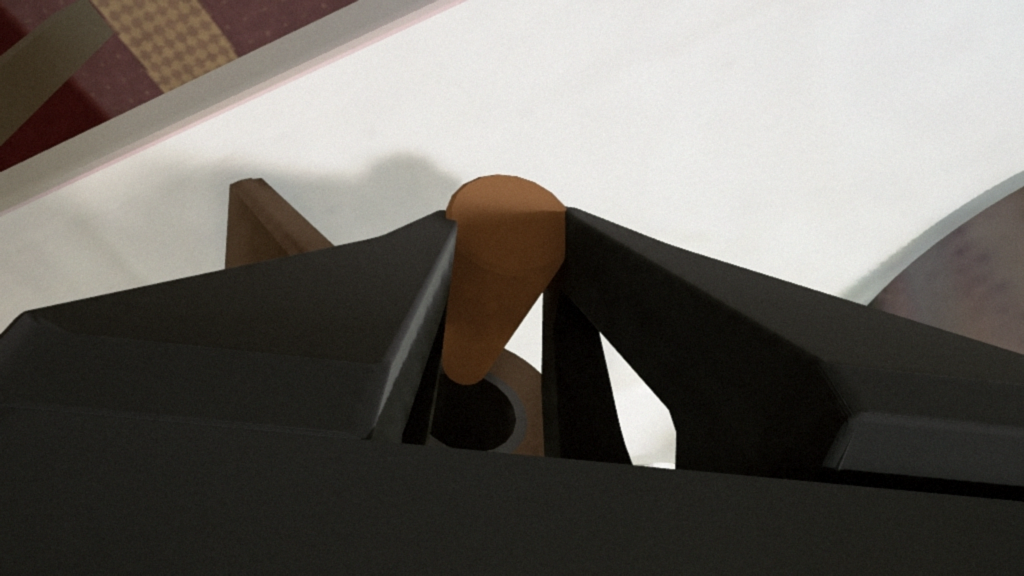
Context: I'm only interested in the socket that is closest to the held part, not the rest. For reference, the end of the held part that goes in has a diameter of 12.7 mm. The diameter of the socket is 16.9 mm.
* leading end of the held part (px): (464,368)
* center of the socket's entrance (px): (466,410)
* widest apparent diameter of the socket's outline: 102 px
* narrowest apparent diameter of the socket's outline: 75 px
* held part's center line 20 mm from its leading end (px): (484,304)
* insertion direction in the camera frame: [-0.27, 0.75, 0.60]
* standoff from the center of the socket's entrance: 1.3 mm
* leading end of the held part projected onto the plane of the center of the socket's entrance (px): (462,373)
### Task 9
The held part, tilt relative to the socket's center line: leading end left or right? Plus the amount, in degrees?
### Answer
0°
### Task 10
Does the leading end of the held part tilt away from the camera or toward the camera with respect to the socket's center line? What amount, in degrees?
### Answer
16° away
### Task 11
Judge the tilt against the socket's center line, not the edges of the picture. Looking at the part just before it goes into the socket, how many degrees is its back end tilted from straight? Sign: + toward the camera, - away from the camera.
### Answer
+16°
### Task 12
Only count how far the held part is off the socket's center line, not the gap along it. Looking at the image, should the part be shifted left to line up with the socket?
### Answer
No
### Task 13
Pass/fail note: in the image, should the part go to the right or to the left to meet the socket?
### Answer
To the right
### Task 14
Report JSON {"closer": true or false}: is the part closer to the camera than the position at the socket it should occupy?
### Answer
{"closer": false}
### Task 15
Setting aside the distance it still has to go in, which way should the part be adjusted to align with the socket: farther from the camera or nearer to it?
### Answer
Nearer
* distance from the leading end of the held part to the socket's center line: 8.4 mm
